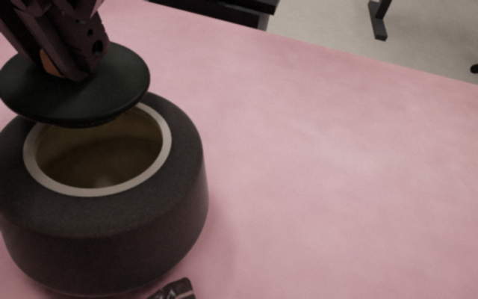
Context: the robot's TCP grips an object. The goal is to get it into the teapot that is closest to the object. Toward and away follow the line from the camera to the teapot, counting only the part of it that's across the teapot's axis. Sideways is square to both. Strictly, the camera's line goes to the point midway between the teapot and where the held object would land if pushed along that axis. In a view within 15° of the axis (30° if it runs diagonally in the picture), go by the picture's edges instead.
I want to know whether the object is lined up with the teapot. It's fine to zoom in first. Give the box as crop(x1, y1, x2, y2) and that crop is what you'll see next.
crop(0, 0, 290, 290)
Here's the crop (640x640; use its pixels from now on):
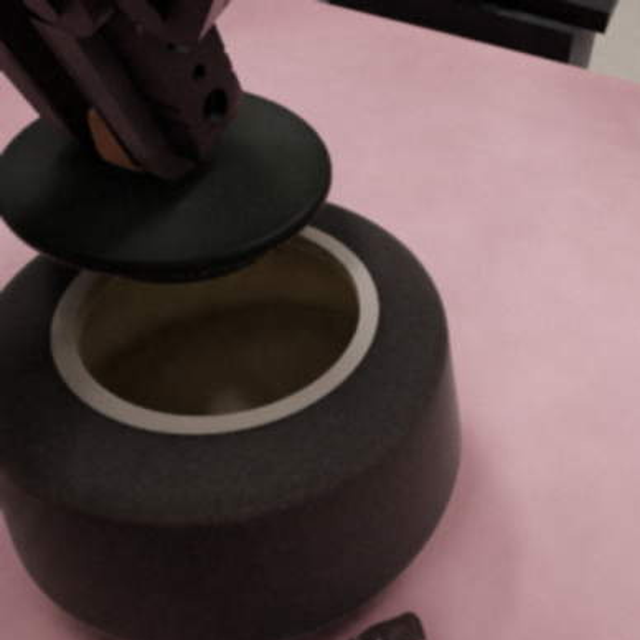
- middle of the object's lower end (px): x=185, y=214
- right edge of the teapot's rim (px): x=355, y=283
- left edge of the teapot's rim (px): x=72, y=336
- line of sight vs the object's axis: 51°
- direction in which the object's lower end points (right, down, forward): [-0.17, 0.66, 0.73]
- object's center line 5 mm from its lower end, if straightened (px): x=180, y=195
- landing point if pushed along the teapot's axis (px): x=187, y=223
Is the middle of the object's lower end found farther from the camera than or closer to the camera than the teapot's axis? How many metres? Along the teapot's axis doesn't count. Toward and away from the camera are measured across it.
0.0267 m farther
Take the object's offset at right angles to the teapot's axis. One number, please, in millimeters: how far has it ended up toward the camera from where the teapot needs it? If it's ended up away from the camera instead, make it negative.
-26.7 mm
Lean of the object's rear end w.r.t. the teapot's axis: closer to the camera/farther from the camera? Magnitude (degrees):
1° closer
